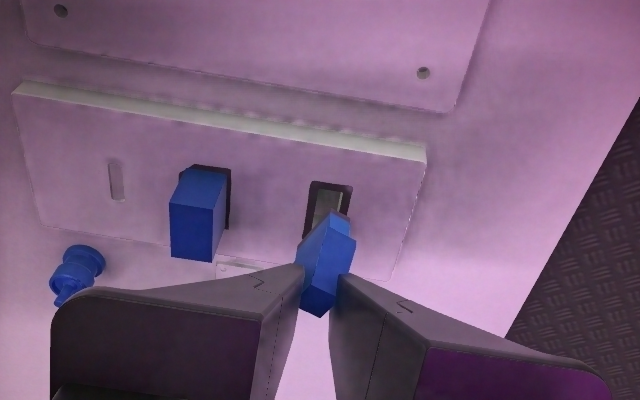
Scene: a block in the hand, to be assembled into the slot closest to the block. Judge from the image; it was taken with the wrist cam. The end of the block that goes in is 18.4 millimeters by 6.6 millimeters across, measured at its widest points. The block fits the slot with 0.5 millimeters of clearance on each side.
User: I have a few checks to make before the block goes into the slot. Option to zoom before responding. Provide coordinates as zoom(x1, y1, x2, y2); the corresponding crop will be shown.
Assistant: zoom(180, 140, 390, 350)
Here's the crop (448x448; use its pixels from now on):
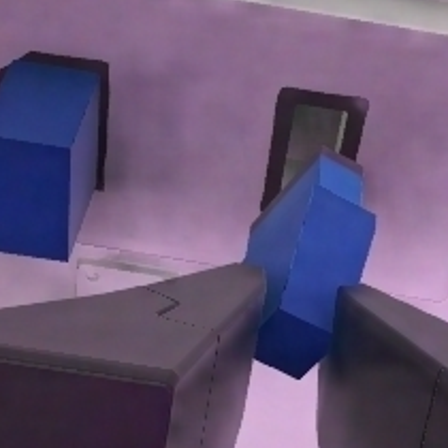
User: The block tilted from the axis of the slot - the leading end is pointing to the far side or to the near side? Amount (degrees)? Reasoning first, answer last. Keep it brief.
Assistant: If it were straight, the block would be seen about 42° from end-on
It's seen about 43° from end-on
Its rear end leans 43 - 42 = 1° to the far side, so its leading end points to the near side
Final answer: Near side, 1 deg
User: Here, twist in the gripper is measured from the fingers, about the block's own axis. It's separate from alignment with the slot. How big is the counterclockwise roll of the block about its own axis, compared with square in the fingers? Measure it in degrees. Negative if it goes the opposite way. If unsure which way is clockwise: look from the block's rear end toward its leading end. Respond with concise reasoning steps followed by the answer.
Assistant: Across its leading end, its midline runs from [285, 186] to [325, 207]
Square in the fingers, that would run from [281, 192] to [329, 200]
So it's rolled about 23° clockwise
Final answer: -23
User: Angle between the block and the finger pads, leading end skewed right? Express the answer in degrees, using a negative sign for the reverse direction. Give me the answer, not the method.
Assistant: 1
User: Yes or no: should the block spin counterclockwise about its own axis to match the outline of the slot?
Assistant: Yes
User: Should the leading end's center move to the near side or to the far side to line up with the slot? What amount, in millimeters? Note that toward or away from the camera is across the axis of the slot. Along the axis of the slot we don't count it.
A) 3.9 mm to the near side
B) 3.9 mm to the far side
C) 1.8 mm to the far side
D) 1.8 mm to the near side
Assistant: C
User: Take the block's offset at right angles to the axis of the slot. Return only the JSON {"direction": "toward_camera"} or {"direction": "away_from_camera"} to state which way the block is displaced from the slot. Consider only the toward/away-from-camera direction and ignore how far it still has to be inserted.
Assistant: {"direction": "toward_camera"}
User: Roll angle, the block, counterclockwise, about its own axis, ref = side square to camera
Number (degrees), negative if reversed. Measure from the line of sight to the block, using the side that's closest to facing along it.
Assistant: -28
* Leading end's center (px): [305, 196]
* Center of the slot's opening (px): [311, 160]
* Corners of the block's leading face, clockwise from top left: [322, 144], [363, 166], [290, 245], [250, 225]
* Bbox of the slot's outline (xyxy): [276, 102, 349, 213]
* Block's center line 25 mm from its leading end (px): [290, 339]
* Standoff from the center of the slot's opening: 9.8 mm
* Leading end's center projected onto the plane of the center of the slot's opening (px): [311, 150]
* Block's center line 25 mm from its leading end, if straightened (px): [288, 336]
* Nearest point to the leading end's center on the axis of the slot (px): [306, 206]
